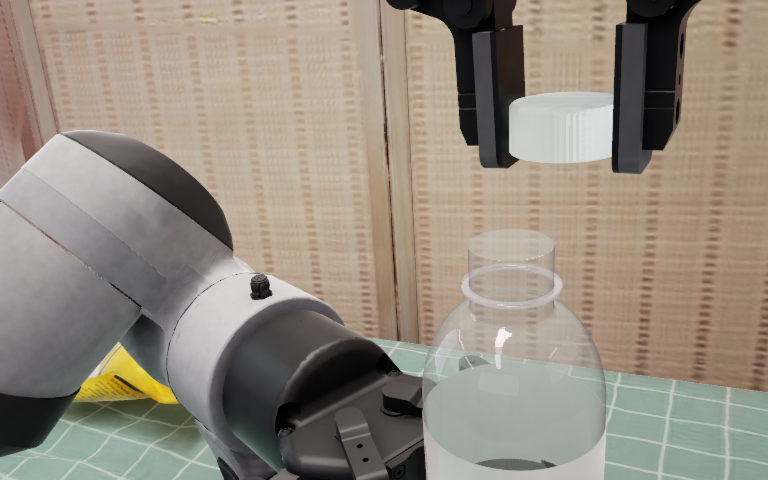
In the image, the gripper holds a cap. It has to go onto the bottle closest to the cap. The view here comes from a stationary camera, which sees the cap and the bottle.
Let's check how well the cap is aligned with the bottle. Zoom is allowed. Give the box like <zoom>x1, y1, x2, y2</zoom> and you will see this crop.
<zoom>380, 0, 700, 320</zoom>
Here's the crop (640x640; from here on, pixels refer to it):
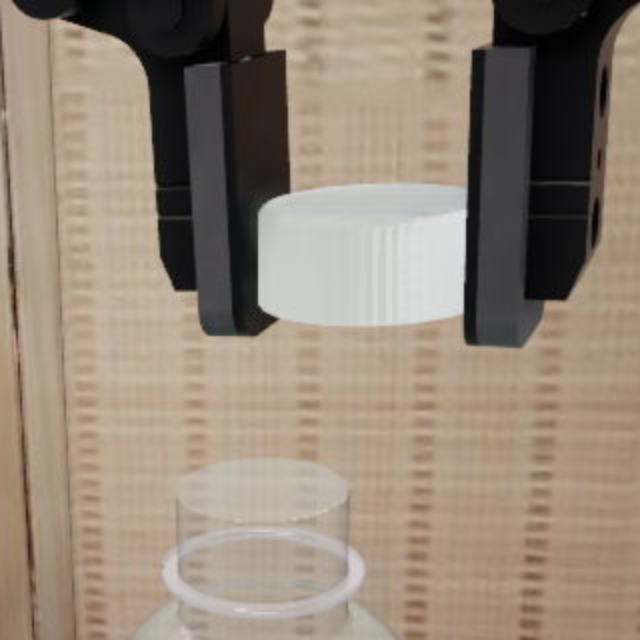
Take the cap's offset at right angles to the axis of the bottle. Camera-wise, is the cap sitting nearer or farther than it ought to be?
nearer
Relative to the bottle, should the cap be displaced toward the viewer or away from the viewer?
Away from the viewer
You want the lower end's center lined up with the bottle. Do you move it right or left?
Left
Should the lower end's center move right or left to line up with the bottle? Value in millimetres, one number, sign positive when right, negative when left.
-15.3
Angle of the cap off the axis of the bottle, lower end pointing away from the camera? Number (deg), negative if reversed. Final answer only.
-0.9
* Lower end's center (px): [369, 300]
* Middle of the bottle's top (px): [261, 487]
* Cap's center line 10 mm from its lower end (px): [370, 227]
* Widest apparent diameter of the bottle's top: 174 px
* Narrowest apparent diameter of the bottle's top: 63 px
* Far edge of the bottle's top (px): [264, 457]
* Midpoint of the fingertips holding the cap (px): [372, 279]
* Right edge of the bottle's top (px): [350, 487]
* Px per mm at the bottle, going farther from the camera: 2.4
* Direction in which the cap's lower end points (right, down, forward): [0.08, 0.94, 0.34]
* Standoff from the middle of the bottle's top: 30.0 mm
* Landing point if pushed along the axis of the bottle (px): [366, 500]
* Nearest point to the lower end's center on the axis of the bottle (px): [258, 293]
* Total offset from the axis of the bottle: 16.2 mm
